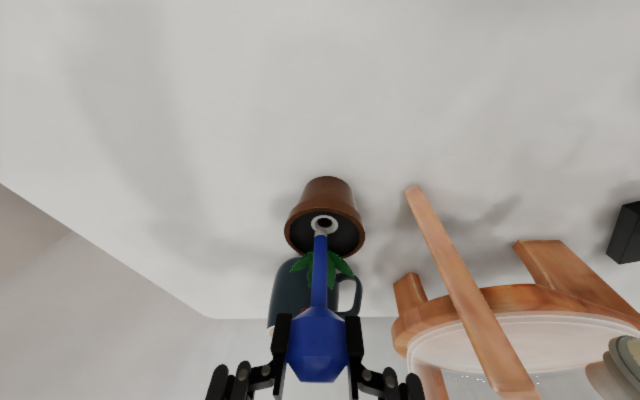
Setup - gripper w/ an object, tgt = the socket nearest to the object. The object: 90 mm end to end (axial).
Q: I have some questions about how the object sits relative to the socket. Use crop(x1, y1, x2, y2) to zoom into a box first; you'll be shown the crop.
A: crop(280, 190, 380, 290)
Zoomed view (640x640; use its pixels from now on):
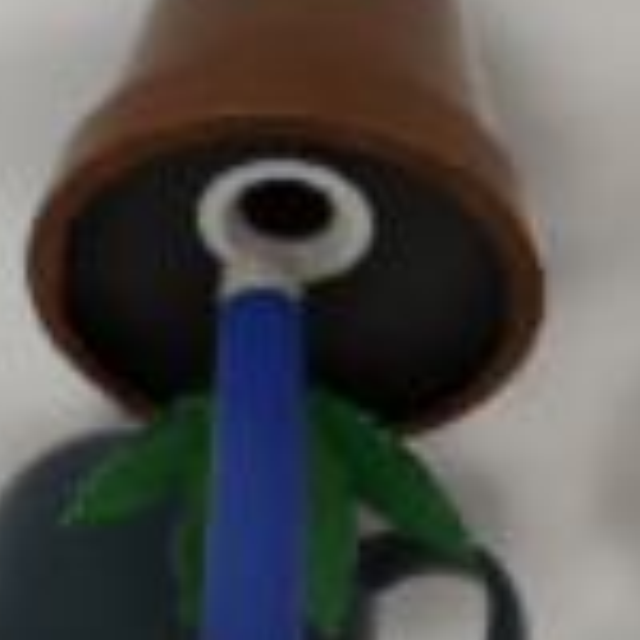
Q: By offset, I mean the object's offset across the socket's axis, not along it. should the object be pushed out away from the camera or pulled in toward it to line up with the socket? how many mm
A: pulled in toward the camera, 5.0 mm
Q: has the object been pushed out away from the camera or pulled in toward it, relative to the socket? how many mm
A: pushed out away from the camera, 5.0 mm
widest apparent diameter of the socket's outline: 119 px
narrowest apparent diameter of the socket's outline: 81 px
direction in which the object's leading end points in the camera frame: [0.03, -0.70, 0.71]
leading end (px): (262,265)
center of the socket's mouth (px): (285,224)
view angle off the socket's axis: 46.9°
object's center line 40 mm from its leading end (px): (253,577)
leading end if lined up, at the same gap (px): (283,240)
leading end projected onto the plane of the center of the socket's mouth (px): (264,248)
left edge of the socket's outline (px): (225,217)
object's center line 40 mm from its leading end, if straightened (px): (230,560)
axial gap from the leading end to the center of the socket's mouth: 2.8 mm
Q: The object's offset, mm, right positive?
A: -2.2 mm
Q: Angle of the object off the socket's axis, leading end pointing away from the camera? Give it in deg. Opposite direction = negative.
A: -4.6
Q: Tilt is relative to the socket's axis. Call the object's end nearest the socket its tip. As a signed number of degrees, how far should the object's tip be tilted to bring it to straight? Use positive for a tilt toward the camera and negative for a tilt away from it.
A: -4.6°
